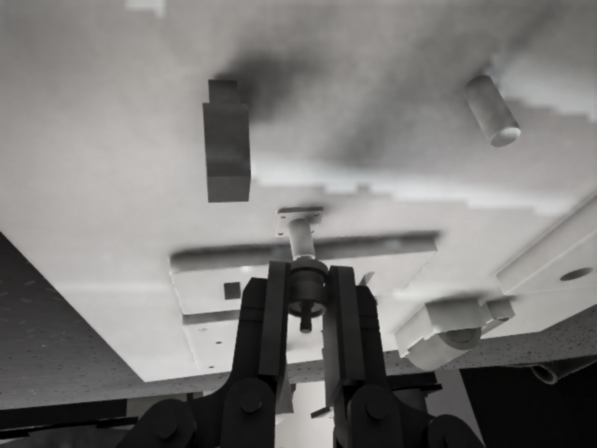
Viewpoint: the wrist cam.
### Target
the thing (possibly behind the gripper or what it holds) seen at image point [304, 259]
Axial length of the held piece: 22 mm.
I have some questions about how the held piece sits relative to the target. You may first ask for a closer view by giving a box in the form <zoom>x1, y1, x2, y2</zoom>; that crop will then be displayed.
<zoom>230, 230, 370, 370</zoom>
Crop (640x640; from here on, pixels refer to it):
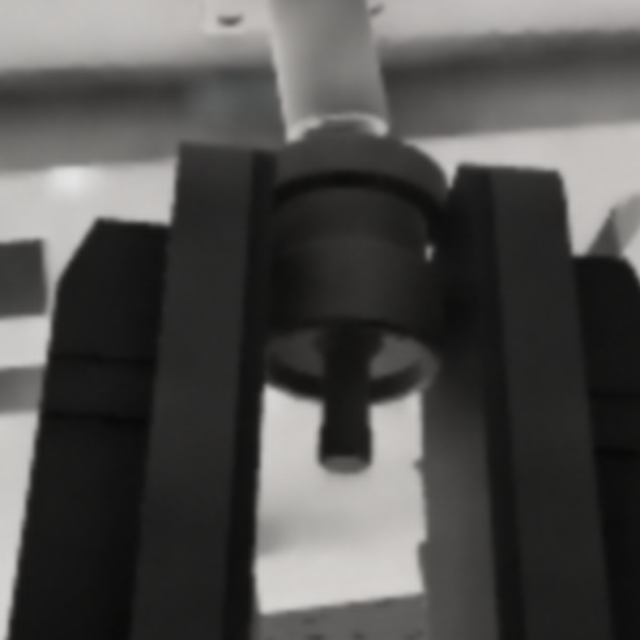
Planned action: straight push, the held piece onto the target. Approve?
No. Swing the held piece's tail end 10° right and 7° to the far side, pivoting on its leading end. Move the held piece 6.9 mm to the far side. Then slide it straight on.
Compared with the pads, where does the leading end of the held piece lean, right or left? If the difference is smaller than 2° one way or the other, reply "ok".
ok
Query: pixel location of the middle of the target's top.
(339, 136)
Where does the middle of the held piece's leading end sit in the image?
(349, 182)
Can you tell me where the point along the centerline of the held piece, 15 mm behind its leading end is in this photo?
(346, 367)
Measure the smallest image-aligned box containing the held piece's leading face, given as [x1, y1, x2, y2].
[250, 128, 449, 232]
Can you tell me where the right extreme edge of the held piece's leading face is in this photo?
(449, 179)
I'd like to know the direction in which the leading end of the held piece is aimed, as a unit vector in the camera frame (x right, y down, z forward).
[0.03, -0.79, 0.61]
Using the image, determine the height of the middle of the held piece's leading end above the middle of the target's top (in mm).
7.2
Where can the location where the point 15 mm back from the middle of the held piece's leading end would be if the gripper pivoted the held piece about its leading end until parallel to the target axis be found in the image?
(384, 374)
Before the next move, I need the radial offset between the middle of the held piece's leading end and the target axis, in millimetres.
6.9
